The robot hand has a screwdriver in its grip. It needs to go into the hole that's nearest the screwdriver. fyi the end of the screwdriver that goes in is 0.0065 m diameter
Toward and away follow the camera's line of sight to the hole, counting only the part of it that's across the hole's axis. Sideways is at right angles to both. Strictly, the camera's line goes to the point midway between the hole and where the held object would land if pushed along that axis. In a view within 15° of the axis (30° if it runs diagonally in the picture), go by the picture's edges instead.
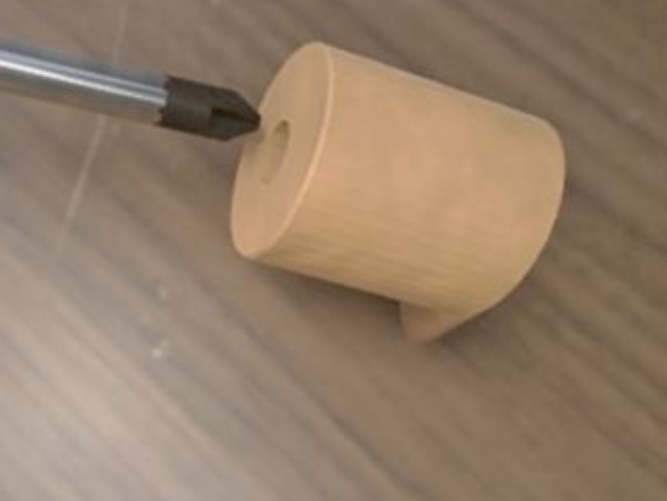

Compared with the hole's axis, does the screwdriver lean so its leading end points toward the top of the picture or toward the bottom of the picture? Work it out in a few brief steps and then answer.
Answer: Leading end at (258, 122)
20 mm back along its center line: (112, 89)
If it were straight, that would be at (117, 78)
The difference has a component of 12.0 px toward the bottom of the picture
At about 8.2 px/mm, that's 12.0 / 8.2 = 1.5 mm
Its rear end leans asin(1.5 / 20) = 4° that way, so its leading end points toward the top of the picture
So: Up
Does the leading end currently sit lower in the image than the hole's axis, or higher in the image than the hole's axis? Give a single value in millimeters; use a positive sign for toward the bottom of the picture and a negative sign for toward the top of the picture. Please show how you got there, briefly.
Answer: Leading end at (258, 122), hole at (274, 152)
Gap along the axis ≈ 1.6 mm
Pushed straight in, it lands at (269, 126)
Its miss has a component of 23.5 px toward the top of the picture
Scale that way ≈ 8.06 px/mm
Offset = 23.5 / 8.06 = 2.9 mm
So: -2.9
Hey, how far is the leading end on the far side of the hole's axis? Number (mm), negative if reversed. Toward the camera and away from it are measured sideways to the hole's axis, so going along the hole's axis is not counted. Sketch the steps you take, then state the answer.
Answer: Leading end at (258, 122), hole at (274, 152)
Gap along the axis ≈ 1.6 mm
Pushed straight in, it lands at (269, 126)
Its miss has a component of 13.4 px further from the camera
Scale that way ≈ 2.41 px/mm
Offset = 13.4 / 2.41 = 5.6 mm
So: 5.6
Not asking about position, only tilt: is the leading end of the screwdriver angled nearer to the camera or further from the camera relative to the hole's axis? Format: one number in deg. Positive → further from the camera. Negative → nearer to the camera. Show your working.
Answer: If it were straight, the screwdriver would be seen about 73° from end-on
It's seen about 78° from end-on
Its rear end leans 78 - 73 = 5° further from the camera, so its leading end points nearer to the camera
So: -5
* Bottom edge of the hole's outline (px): (263, 183)
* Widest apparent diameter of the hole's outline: 66 px
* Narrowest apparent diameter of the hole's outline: 20 px
